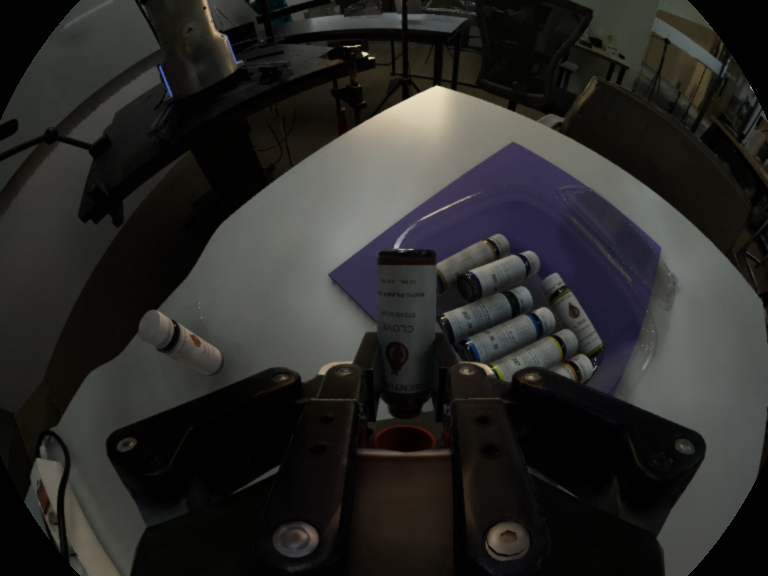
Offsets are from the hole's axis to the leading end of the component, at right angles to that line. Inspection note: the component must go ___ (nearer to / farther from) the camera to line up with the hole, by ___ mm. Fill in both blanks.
Nearer to, 7.4 mm
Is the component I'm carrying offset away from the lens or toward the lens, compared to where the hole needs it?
It's offset away from the lens.
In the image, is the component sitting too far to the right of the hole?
No
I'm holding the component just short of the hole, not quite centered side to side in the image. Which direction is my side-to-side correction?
Rightward.
